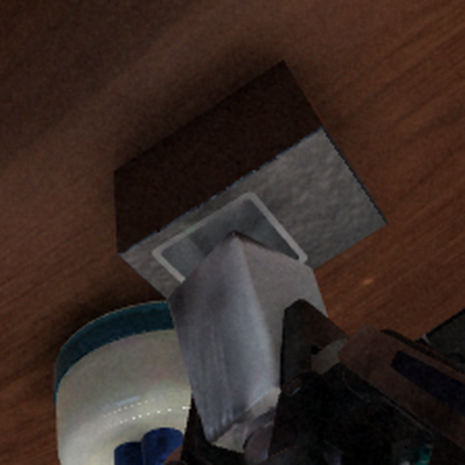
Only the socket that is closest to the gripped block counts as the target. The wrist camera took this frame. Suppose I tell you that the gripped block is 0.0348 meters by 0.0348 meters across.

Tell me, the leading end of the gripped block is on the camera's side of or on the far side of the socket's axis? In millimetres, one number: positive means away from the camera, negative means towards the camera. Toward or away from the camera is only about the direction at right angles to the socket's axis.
-11.7
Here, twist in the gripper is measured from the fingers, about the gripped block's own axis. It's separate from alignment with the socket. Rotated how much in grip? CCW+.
+6°
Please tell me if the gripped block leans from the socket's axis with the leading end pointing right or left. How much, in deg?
0°
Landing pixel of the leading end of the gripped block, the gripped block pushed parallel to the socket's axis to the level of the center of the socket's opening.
(226, 233)
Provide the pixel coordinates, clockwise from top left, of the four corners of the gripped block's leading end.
(231, 226), (313, 266), (247, 331), (164, 298)
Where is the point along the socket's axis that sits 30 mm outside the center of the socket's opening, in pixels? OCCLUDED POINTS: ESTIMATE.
(248, 316)
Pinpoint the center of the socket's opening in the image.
(232, 256)
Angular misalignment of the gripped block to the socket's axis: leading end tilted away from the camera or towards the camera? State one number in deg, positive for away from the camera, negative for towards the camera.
1
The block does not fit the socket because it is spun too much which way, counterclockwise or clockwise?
counterclockwise
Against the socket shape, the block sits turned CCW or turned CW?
CCW
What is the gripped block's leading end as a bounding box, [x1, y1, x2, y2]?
[164, 226, 313, 331]
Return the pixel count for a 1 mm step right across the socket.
2.8
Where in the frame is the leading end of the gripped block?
(240, 283)
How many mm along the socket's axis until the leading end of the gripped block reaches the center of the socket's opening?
25.7 mm
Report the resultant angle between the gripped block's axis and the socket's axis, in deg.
1
